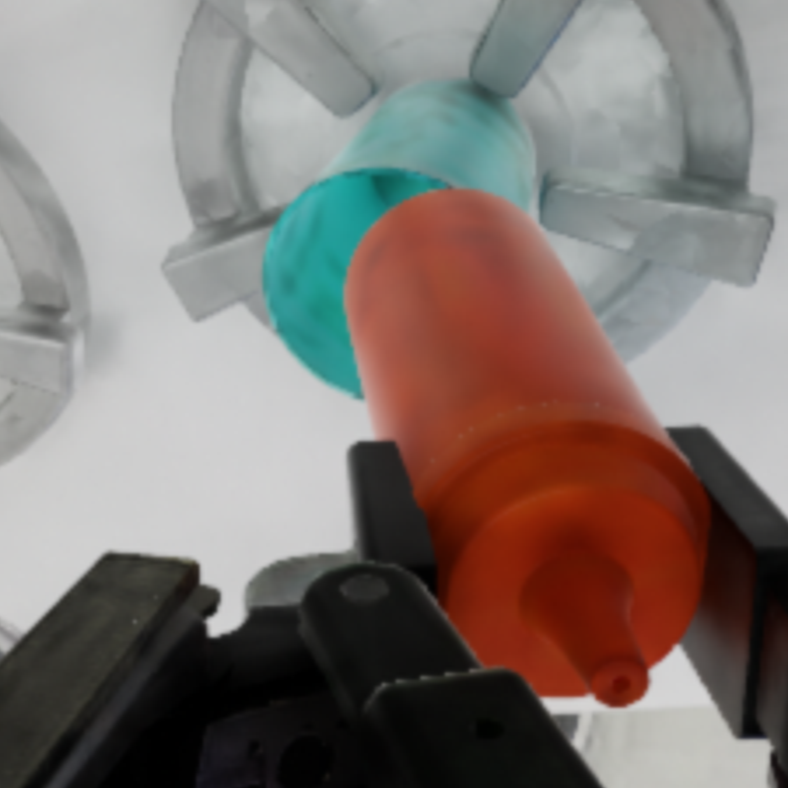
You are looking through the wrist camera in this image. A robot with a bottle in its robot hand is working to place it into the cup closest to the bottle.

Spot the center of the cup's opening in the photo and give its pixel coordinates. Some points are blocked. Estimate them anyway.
(388, 293)
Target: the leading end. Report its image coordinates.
(449, 289)
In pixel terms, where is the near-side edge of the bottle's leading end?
(486, 189)
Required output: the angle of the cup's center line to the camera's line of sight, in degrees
29.1°
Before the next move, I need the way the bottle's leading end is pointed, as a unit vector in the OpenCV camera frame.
[-0.03, -0.42, 0.91]
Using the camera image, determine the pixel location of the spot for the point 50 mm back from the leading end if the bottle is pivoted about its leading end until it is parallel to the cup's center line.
(389, 450)
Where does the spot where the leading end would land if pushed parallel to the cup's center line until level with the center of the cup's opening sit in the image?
(464, 250)
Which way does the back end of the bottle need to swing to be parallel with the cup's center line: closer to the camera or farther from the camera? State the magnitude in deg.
farther, 13.3°
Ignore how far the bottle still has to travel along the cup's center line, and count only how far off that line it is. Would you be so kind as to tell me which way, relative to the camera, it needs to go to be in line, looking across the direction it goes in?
Away from the camera
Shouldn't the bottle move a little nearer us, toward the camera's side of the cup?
No
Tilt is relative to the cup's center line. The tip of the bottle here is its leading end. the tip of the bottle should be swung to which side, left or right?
right
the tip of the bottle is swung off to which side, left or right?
left
